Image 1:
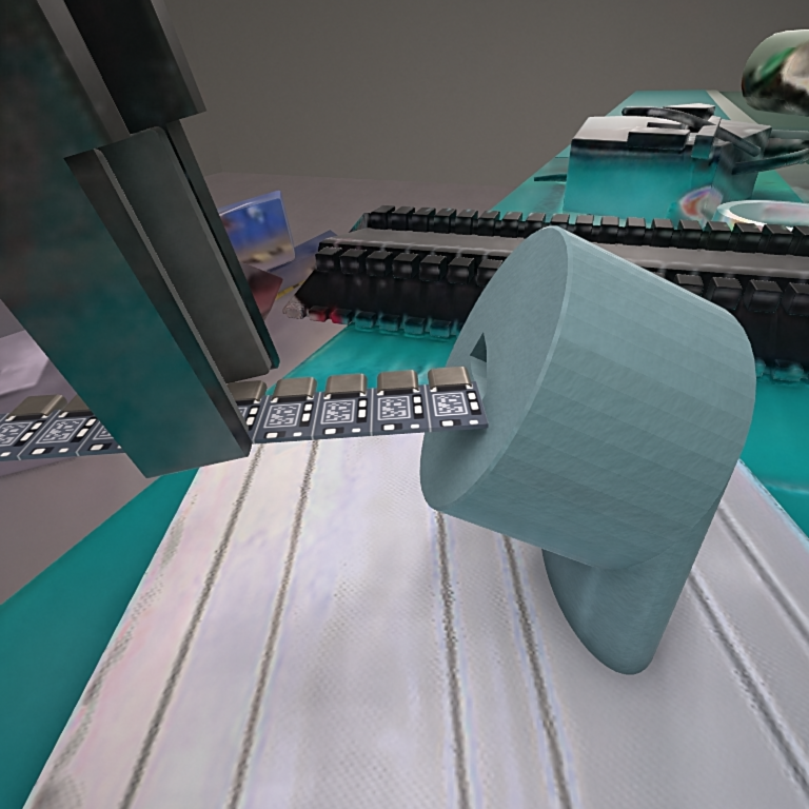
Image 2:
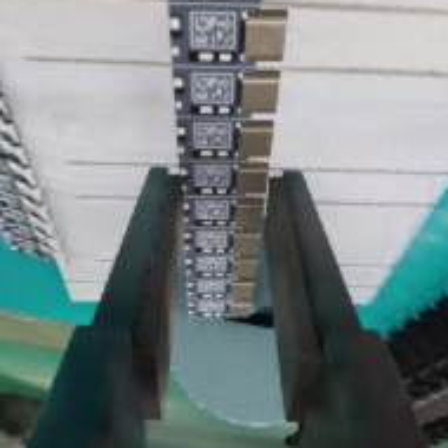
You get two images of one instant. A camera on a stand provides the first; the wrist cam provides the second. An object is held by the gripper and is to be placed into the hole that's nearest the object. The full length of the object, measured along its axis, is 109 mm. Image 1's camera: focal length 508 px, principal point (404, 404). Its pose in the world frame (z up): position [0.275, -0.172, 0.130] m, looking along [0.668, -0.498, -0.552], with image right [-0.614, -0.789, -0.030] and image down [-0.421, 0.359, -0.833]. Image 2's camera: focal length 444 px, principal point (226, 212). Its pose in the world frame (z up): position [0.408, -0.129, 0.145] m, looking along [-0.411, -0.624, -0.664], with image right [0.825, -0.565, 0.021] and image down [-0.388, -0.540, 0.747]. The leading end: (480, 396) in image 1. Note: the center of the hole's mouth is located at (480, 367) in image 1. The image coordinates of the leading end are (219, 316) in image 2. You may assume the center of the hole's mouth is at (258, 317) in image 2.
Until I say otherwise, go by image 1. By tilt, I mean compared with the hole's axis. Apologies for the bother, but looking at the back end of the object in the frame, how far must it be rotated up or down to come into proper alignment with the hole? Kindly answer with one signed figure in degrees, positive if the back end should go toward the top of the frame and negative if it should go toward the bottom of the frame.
+27°

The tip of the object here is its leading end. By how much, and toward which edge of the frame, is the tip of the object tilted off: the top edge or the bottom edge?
27° toward the top edge

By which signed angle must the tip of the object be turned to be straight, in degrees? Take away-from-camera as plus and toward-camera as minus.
+7°

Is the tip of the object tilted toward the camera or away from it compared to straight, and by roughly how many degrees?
Toward the camera, 7°

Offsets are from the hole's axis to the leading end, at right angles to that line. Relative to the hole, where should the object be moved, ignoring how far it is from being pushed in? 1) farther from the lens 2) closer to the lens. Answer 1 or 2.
1

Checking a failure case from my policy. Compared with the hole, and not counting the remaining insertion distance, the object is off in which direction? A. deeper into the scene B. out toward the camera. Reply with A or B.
B
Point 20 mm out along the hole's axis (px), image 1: (397, 332)
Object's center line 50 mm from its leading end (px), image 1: (230, 415)
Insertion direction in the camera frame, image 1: [0.91, 0.36, 0.18]
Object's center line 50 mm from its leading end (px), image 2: (219, 208)
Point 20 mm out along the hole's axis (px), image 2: (271, 313)
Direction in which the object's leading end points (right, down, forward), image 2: [-0.01, 0.69, 0.73]
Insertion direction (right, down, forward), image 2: [-0.11, 0.28, 0.95]
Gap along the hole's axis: 1.1 mm
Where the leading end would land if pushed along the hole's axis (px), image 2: (218, 316)
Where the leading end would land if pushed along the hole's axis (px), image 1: (485, 398)

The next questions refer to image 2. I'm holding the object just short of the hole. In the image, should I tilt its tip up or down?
Up

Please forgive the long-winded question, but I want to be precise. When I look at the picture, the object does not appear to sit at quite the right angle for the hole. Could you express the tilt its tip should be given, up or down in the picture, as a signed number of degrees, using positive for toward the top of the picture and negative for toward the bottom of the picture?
+27°

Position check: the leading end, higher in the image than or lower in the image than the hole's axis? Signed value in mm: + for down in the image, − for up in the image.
-0.2
